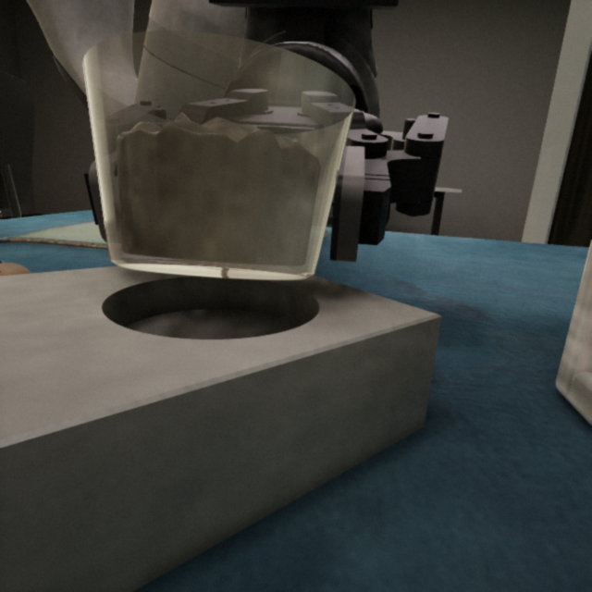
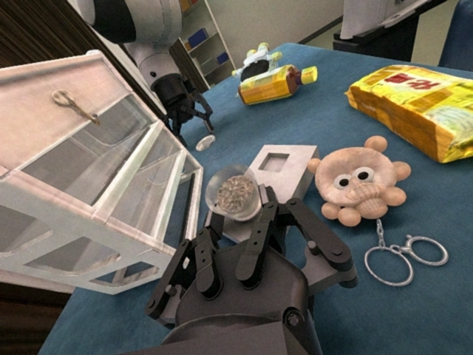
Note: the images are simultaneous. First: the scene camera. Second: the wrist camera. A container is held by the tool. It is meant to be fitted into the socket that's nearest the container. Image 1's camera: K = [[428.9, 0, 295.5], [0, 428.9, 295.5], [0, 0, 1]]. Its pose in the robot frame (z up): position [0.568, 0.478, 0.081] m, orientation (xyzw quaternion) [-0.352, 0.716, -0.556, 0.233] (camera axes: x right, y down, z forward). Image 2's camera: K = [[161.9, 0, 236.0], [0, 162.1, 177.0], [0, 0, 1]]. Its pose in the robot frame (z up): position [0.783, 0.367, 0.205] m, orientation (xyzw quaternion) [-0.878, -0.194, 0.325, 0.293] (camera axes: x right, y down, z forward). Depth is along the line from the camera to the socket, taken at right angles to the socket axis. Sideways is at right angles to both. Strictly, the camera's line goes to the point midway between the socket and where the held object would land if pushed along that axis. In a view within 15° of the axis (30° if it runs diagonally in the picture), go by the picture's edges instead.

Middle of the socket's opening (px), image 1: (215, 300)
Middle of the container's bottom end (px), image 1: (216, 271)
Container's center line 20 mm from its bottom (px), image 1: (221, 186)
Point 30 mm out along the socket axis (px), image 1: (216, 173)
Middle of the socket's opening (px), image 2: (246, 205)
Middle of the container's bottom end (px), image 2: (244, 202)
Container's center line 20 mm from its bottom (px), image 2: (237, 195)
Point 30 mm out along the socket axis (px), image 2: (235, 191)
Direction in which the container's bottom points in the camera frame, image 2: [0.43, 0.52, 0.74]
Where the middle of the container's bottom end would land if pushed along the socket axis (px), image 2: (246, 205)
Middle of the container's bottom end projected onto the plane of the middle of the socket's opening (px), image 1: (216, 300)

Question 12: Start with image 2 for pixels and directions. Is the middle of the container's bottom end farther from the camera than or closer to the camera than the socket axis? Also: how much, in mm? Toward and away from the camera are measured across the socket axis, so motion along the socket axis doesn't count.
0.1 mm closer

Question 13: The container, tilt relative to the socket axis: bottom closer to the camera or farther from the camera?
Farther

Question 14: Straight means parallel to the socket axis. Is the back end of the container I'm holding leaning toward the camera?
Yes.
